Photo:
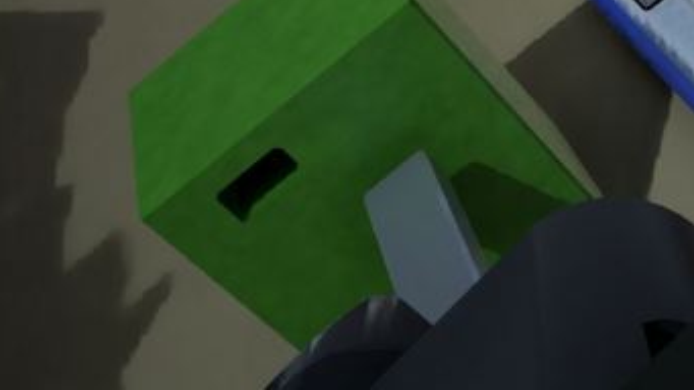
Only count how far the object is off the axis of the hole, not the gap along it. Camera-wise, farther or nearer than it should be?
Farther

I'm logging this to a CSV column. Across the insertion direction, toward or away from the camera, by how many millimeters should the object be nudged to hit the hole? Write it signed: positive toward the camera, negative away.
5

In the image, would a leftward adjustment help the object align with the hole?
Yes

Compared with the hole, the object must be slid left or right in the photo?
Left

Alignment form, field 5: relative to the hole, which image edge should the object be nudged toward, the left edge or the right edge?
Left edge
